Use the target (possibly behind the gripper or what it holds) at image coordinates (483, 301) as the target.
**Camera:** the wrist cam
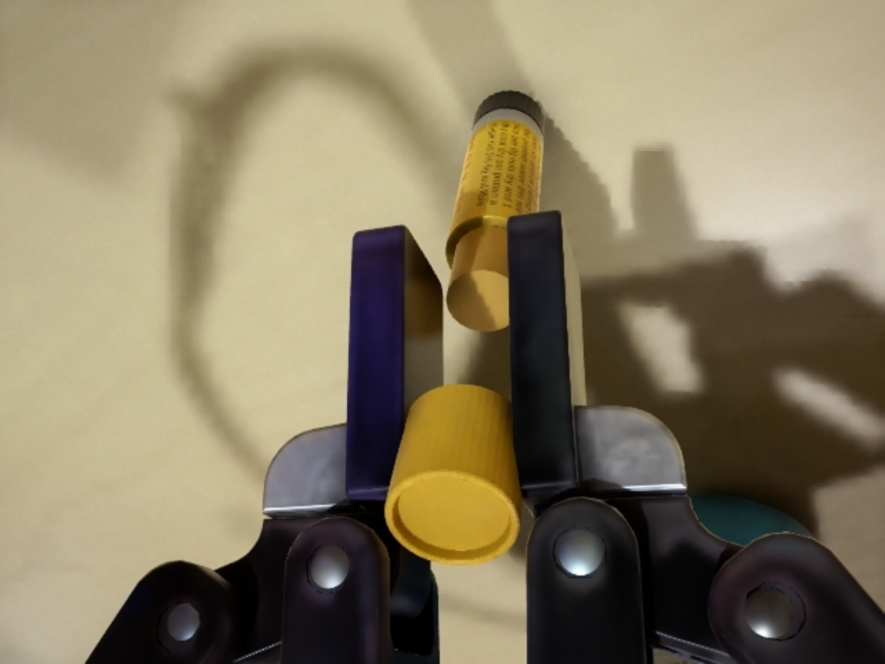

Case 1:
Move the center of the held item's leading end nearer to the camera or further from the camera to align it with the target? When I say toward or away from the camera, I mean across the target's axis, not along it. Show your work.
Leading end at (466, 429), target at (483, 301)
Gap along the axis ≈ 30.9 mm
Pushed straight on, it lands at (486, 289)
Its miss has a component of 12.8 px nearer to the camera
Scale that way ≈ 5.35 px/mm
Offset = 12.8 / 5.35 = 2.4 mm
So: Further
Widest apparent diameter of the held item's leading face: 123 px
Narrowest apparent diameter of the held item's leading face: 90 px
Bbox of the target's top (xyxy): [446, 270, 520, 331]
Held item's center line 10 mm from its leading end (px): (457, 487)
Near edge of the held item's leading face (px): (473, 383)
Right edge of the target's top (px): (520, 307)
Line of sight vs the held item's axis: 43 degrees
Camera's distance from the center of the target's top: 13.9 cm
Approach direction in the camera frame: [0.12, -0.60, 0.79]
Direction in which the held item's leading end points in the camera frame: [0.13, -0.59, 0.80]
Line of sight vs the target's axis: 36 degrees
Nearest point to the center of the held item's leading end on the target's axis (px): (462, 442)
